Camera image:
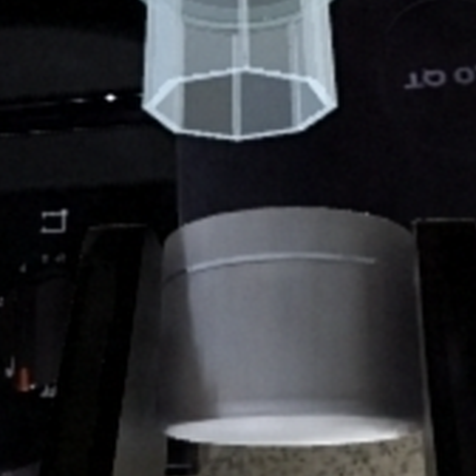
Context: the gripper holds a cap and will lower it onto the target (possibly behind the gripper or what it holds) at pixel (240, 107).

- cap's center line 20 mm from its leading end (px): (295, 430)
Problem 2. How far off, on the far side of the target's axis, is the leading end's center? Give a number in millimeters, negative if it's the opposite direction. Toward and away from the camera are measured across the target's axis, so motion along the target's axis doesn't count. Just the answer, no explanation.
+2.5
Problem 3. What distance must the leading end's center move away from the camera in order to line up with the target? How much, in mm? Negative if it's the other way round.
-2.5
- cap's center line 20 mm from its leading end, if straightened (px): (297, 431)
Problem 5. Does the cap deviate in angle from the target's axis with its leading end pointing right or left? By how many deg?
right, 0.9°
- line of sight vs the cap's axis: 73.7°
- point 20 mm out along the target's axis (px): (243, 263)
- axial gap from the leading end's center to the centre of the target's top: 17.6 mm
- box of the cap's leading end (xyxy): [164, 204, 414, 279]
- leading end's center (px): (289, 246)
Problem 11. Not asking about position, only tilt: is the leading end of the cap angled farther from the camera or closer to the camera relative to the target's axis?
farther
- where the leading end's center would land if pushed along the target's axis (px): (283, 112)
